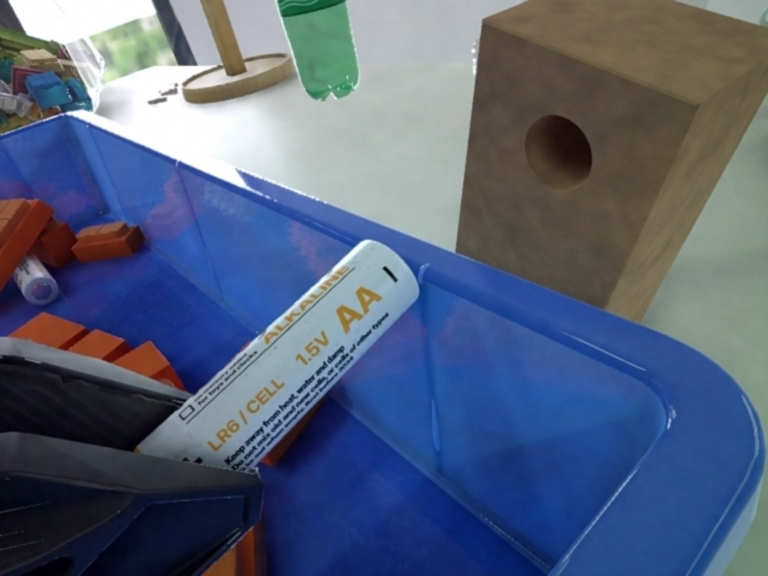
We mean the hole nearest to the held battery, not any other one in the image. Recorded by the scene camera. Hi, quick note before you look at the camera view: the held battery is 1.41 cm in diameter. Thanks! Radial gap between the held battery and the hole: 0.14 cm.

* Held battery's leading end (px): [390, 269]
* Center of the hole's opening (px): [556, 153]
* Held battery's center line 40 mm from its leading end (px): [215, 439]
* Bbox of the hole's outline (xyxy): [524, 115, 592, 190]
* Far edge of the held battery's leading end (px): [377, 276]
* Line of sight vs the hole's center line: 42 deg
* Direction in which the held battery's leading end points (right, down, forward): [0.66, -0.65, 0.38]
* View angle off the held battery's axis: 66 deg

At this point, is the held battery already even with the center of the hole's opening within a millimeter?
No
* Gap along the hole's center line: 48.5 mm
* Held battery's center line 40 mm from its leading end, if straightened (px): [183, 399]
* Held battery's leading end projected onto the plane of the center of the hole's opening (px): [558, 163]

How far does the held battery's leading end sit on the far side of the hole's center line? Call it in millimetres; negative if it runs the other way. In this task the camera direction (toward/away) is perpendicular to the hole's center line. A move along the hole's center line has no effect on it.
0.9

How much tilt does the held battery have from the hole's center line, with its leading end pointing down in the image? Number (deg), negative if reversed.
-11

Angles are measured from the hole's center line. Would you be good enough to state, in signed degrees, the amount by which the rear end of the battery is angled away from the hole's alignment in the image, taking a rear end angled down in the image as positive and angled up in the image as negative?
+11°
